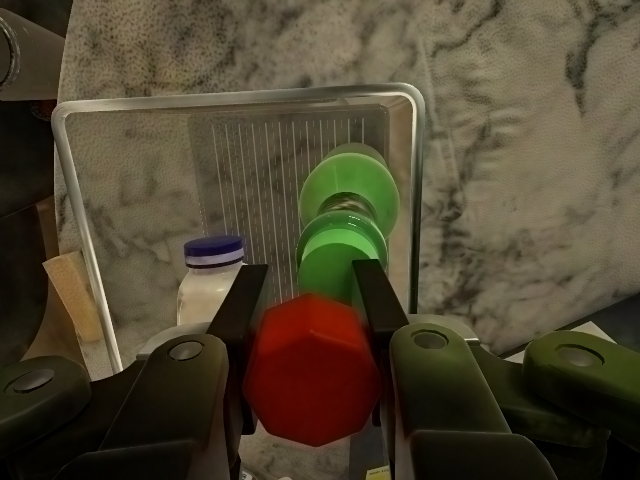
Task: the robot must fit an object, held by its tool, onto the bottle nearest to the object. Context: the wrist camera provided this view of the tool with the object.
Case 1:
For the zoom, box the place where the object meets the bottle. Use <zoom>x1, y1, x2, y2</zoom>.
<zoom>150, 160, 440, 450</zoom>
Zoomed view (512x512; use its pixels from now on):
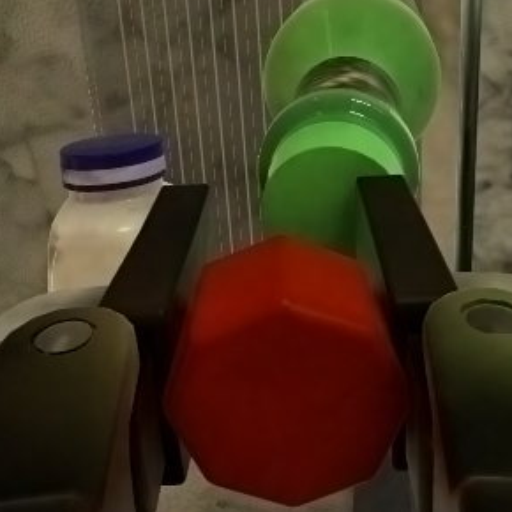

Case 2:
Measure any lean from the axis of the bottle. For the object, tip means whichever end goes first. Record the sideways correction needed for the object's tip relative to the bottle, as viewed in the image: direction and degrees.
Right, 7°

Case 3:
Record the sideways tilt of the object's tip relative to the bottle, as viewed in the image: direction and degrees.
Left, 7°

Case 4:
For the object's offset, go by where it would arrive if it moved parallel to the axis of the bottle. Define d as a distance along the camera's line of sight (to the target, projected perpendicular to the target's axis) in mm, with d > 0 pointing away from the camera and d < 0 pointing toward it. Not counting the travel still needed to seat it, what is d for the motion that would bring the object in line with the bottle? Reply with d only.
-2.8

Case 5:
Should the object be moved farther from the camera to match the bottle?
No
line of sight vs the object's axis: 33°
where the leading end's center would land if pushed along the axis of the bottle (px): [309, 227]
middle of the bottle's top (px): [331, 214]
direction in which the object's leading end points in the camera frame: [-0.02, -0.30, 0.95]

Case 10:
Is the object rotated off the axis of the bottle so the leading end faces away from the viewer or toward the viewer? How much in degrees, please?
2° away
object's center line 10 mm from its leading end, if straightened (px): [273, 391]
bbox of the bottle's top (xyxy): [260, 145, 403, 278]
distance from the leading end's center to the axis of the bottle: 4.1 mm
